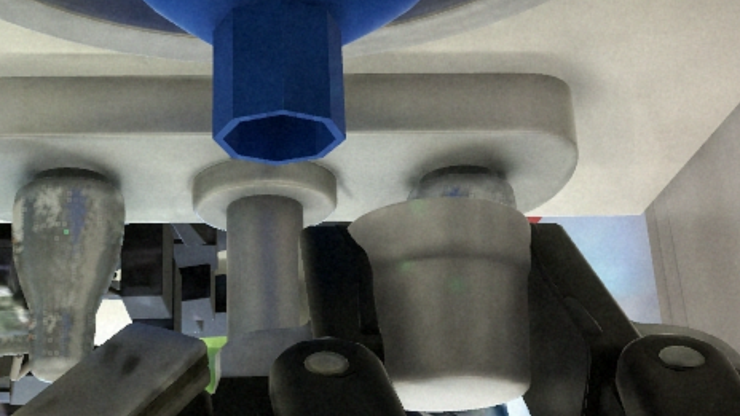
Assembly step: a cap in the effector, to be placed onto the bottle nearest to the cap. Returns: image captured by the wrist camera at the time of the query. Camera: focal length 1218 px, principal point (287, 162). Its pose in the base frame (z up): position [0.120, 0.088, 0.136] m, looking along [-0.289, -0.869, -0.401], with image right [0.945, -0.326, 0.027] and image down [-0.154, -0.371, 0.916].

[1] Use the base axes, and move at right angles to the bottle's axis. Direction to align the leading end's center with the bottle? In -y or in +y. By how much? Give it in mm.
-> -y, 3.1 mm
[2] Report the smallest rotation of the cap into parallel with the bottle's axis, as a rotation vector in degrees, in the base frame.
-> [0, 0, 0]
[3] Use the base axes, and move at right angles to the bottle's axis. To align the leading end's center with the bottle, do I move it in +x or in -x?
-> -x
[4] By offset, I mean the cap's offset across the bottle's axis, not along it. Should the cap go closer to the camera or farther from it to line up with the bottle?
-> Farther
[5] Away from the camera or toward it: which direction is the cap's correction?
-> Away from the camera.
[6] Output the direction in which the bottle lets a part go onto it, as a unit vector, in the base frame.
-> [0.00, 0.00, -1.00]
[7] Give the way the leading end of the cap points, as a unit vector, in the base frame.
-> [0.01, -0.01, -1.00]
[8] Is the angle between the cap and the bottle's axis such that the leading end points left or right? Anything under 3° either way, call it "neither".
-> neither
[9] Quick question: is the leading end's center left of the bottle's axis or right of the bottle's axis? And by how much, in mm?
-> Right, 22.0 mm
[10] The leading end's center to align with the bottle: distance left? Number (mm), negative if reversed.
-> +22.0
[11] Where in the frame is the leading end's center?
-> (436, 230)
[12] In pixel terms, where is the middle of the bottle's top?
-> (279, 139)
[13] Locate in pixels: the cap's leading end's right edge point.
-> (529, 226)
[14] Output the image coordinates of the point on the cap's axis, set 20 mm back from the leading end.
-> (446, 373)
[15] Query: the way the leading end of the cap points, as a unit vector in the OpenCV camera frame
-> [-0.02, -0.91, 0.41]
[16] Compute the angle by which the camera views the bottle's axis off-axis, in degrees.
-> 65.3°
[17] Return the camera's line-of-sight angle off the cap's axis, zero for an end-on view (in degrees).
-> 69.6°
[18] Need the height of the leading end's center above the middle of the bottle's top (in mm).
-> 19.4 mm
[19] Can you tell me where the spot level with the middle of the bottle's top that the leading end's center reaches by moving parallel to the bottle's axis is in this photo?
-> (426, 104)
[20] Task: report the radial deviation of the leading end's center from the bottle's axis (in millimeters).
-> 23.8 mm
